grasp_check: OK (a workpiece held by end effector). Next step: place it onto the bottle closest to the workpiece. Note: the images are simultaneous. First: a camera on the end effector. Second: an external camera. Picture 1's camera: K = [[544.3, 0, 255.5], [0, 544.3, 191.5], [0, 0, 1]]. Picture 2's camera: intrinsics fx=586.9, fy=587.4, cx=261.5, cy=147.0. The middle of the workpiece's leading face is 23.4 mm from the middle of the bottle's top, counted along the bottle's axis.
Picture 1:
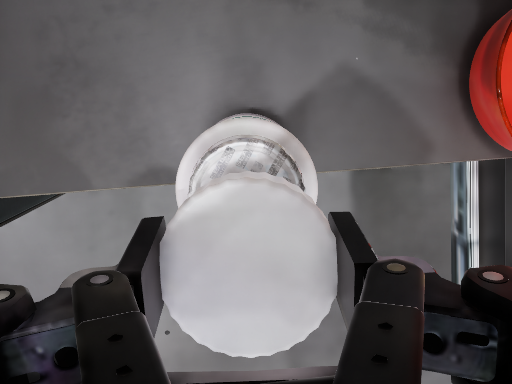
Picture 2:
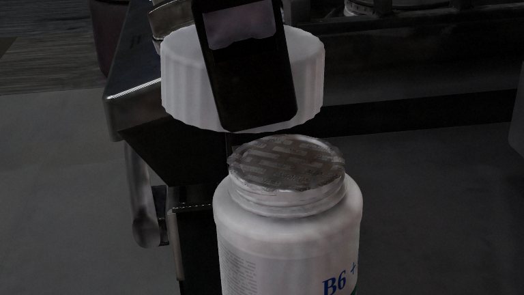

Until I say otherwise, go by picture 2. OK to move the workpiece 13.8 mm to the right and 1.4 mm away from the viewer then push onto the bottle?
Not yet. Tilt the workpiece's back end 3 degrees to the left, pivoting on its leading end. Then make that move, and guide it straight on.
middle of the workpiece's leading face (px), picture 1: (249, 254)
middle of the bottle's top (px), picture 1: (246, 197)
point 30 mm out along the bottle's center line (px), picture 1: (246, 214)
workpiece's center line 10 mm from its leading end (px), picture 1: (249, 262)
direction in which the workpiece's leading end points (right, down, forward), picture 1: [0.00, -0.10, 1.00]
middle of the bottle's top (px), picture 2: (285, 159)
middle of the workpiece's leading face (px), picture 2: (242, 99)
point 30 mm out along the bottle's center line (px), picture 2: (284, 77)
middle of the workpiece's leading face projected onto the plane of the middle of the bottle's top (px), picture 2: (245, 162)
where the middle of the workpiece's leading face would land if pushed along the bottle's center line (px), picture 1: (249, 236)
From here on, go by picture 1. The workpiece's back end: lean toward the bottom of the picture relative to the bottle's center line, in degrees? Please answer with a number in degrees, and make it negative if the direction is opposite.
-3
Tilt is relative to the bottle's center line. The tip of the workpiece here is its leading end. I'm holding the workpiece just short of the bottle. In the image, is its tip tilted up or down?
Down
